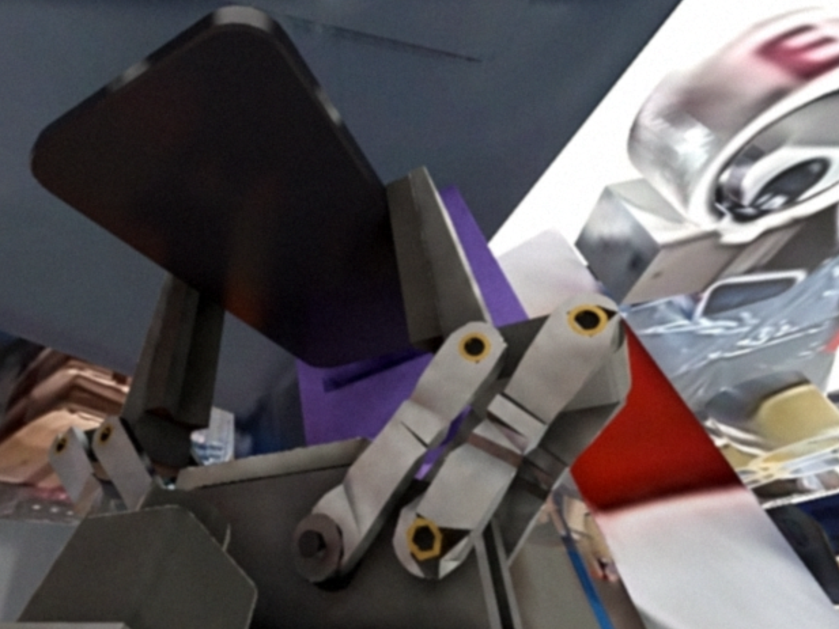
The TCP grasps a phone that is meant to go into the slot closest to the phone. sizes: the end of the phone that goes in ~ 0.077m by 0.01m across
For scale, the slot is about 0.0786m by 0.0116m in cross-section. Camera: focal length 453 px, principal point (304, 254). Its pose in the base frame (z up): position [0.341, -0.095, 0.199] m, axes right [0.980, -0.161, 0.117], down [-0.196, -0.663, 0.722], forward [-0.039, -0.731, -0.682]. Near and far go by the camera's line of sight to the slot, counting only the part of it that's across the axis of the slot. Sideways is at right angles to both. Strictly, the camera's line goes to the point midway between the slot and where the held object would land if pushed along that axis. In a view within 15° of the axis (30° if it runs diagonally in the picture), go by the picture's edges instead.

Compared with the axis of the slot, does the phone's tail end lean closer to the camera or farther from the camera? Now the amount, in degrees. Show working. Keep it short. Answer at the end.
If it were straight, the phone would be seen about 33° from end-on
It's seen about 31° from end-on
Its tail end leans 33 - 31 = 2° closer to the camera, so its leading end points farther from the camera
So: Closer, 2°
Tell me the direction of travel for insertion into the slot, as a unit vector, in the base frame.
[0.38, -0.93, 0.00]
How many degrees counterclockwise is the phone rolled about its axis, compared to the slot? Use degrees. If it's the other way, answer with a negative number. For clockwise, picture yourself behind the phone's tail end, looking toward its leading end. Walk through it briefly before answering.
Across its leading end, its midline runs from (327, 361) to (454, 328)
Matched to the slot, that would run from (328, 369) to (452, 319)
So it's rolled about 8° clockwise
So: -8
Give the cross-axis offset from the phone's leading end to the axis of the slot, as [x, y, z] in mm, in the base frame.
[-1.3, -0.5, 1.0]
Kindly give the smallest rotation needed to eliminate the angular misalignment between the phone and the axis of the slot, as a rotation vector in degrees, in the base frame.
[-2, -1, 0]
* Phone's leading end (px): (387, 345)
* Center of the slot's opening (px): (392, 355)
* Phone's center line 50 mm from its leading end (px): (338, 298)
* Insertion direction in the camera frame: [0.52, 0.54, 0.66]
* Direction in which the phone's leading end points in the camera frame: [0.51, 0.51, 0.69]
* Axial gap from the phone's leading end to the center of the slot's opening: 8.8 mm
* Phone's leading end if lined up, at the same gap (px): (385, 348)
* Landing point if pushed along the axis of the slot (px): (394, 353)
